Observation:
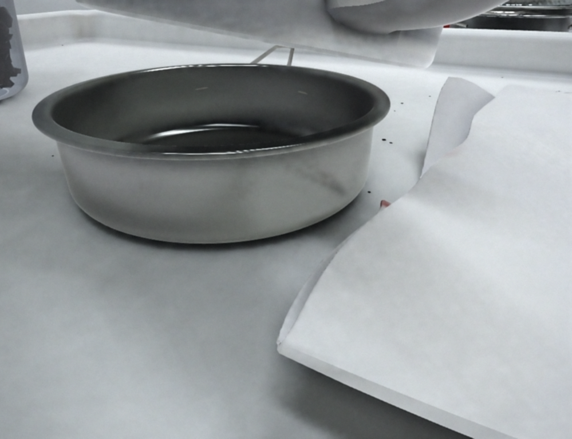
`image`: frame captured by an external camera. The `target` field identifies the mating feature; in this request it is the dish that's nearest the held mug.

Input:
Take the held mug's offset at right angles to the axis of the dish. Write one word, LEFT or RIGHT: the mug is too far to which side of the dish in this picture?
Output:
RIGHT
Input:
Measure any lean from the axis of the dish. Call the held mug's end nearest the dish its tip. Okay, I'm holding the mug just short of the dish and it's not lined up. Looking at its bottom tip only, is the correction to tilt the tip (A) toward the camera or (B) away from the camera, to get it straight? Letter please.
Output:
B
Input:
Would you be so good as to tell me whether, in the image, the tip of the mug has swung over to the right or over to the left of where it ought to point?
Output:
It has swung 10° over to the left.
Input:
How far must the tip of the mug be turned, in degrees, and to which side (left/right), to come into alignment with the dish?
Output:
10 degrees, right
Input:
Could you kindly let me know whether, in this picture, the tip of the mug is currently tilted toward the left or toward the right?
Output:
The tip is tilted toward the left.
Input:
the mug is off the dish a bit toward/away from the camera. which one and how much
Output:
toward, 16 mm
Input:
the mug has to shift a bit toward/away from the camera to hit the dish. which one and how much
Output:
away, 16 mm
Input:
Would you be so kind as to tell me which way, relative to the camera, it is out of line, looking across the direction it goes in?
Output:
Toward the camera
